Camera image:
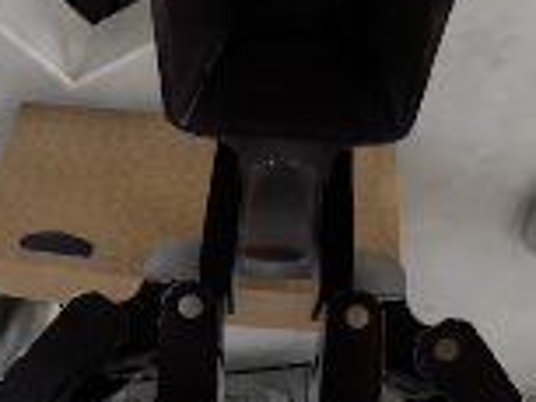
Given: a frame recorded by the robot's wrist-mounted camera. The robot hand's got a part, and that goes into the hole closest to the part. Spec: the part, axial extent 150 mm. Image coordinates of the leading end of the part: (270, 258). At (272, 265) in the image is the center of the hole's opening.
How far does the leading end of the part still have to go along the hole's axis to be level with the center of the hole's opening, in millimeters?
Unclear from this far: roughly 0 to 22 mm. A closer look would settle it.
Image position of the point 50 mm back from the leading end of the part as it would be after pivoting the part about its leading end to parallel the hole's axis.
(276, 179)
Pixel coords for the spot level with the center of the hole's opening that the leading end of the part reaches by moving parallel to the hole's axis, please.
(269, 265)
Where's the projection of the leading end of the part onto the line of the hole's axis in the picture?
(273, 259)
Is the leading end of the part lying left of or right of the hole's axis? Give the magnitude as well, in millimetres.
left, 1.0 mm
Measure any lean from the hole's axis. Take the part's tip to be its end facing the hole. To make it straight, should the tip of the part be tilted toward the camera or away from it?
The tip should be tilted 8.0° toward the camera.
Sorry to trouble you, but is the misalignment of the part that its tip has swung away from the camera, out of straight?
Yes
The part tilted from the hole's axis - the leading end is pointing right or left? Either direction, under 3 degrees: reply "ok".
ok
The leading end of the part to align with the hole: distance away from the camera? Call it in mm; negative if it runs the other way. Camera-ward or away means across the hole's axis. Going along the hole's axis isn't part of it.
-0.1
